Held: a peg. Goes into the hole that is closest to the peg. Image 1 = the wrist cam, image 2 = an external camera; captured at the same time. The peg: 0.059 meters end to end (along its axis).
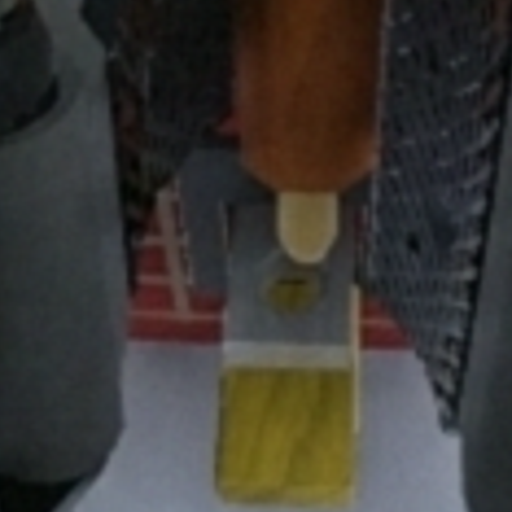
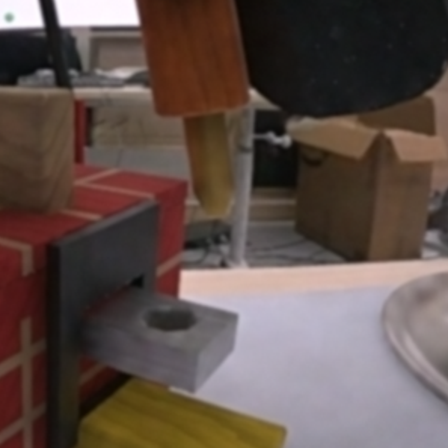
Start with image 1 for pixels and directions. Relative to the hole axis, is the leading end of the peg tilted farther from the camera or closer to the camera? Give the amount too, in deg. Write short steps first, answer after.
If it were straight, the peg would be seen about 30° from end-on
It's seen about 41° from end-on
Its top leans 41 - 30 = 11° farther from the camera, so its leading end points closer to the camera
So: 11° closer

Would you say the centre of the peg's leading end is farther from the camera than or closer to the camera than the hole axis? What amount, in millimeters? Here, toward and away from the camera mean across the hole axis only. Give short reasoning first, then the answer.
Image 1: leading end at (306, 253), hole at (290, 281)
Image 2: leading end at (217, 215), hole at (168, 318)
Let g be the gap along the axis, d the offset away from image 1's camera, and s the offset to the right in image 1
s ≈ 1.9 mm
In image 1 it looks 3.1 mm out along the axis: 0.48 g + 0.88 d - 0.01 s = 3.1
In image 2 it looks 15.2 mm out along the axis: 0.9 g + 0.18 d + 0.4 s = 15.2
Solving: g = 17.2 mm, d = -5.8 mm
So: 5.8 mm closer

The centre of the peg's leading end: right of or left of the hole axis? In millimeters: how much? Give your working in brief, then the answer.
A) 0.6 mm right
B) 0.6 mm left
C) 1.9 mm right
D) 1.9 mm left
Leading end at (306, 253), hole at (290, 281)
Gap along the axis ≈ 17.3 mm
Pushed straight in, it lands at (305, 322)
Its miss has a component of 14.9 px right
Scale that way ≈ 8.0 px/mm
Offset = 14.9 / 8.0 = 1.9 mm
So: C
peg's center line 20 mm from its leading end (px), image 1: (309, 118)
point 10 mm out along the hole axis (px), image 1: (290, 241)
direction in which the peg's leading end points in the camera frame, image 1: [-0.01, 0.78, 0.62]
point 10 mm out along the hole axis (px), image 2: (173, 258)
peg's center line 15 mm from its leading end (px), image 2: (203, 112)
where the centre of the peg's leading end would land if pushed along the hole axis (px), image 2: (207, 322)
